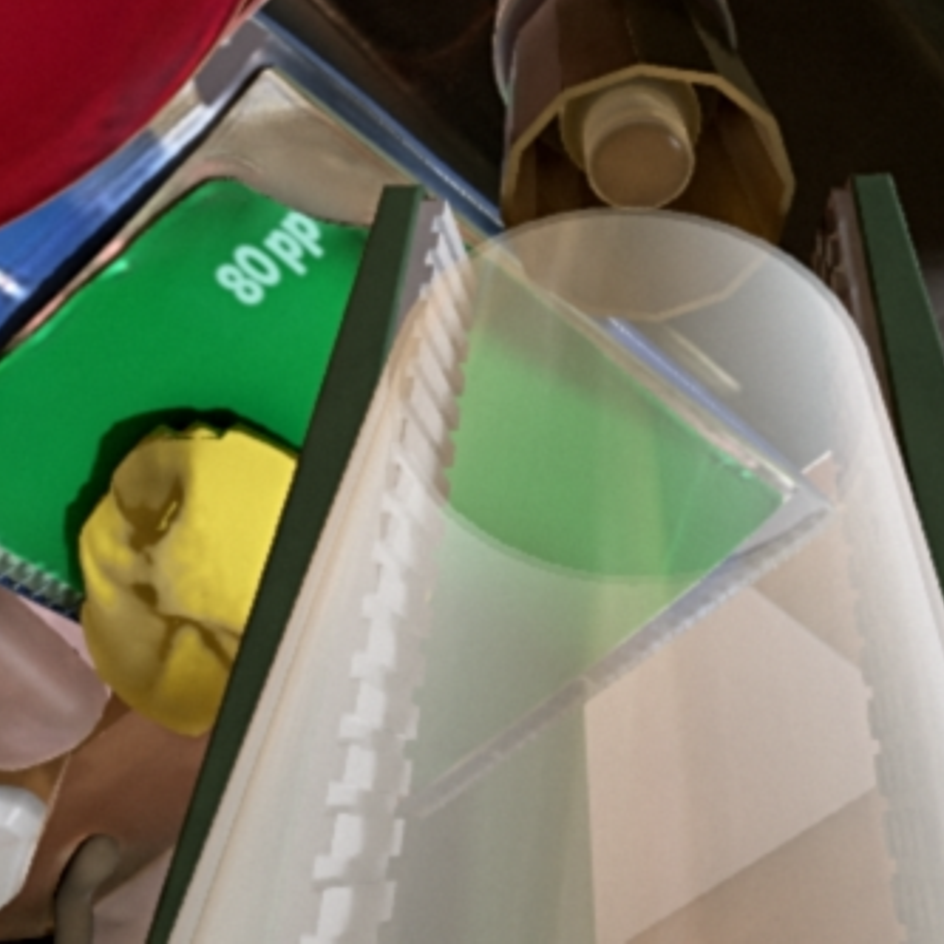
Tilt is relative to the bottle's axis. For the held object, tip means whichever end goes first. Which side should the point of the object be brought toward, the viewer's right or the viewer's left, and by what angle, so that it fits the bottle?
The viewer's left, 7°

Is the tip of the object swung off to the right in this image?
Yes.

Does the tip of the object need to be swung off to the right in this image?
No.

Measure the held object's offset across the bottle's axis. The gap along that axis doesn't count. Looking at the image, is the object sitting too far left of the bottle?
Yes

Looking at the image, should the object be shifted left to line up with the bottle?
No

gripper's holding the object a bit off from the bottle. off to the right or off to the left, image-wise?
to the left
